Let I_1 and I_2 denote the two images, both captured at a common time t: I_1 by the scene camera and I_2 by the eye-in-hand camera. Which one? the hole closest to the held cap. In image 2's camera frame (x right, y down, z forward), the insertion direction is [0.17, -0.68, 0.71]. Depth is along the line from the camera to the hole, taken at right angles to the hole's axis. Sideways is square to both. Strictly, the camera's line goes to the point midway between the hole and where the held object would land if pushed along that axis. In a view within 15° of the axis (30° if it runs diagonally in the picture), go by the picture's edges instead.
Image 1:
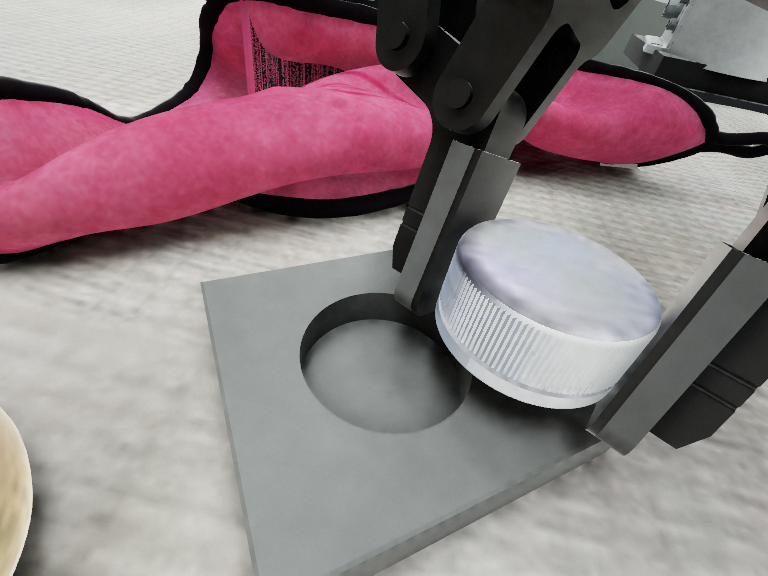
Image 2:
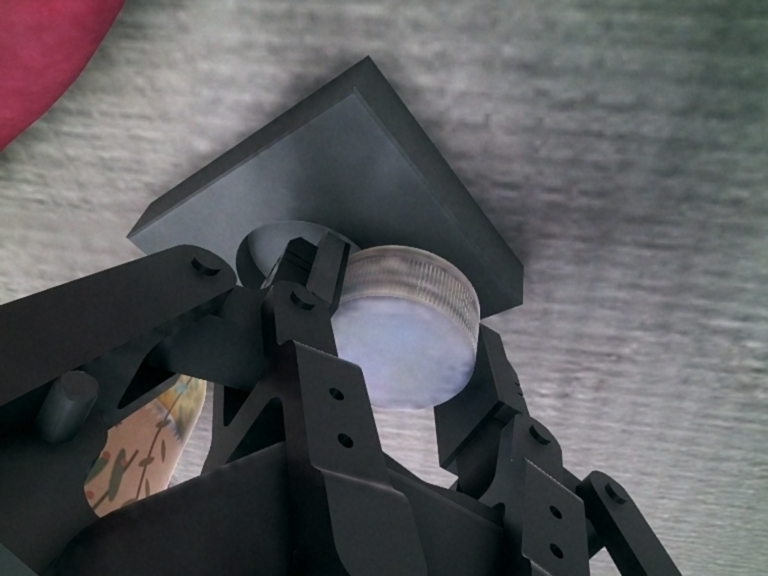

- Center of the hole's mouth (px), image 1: [387, 351]
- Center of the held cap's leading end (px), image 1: [522, 331]
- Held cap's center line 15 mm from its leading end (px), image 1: [551, 278]
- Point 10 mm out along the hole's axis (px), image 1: [394, 323]
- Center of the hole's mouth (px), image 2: [306, 278]
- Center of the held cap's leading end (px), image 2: [400, 308]
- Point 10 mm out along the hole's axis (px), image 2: [297, 304]
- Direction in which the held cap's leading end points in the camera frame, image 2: [0.15, -0.64, 0.75]
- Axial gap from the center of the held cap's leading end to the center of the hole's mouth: 12.0 mm
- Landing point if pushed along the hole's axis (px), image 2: [407, 276]
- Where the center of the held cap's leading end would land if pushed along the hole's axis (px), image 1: [504, 364]

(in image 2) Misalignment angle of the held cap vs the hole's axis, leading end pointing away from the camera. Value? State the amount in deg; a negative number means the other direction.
+4

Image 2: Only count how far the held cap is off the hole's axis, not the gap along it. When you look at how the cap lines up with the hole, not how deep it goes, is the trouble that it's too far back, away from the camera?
No

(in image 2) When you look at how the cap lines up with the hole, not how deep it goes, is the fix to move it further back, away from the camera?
Yes

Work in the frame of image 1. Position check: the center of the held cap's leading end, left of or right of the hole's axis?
Right

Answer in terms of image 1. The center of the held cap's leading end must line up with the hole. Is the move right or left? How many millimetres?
Left, 26.5 mm
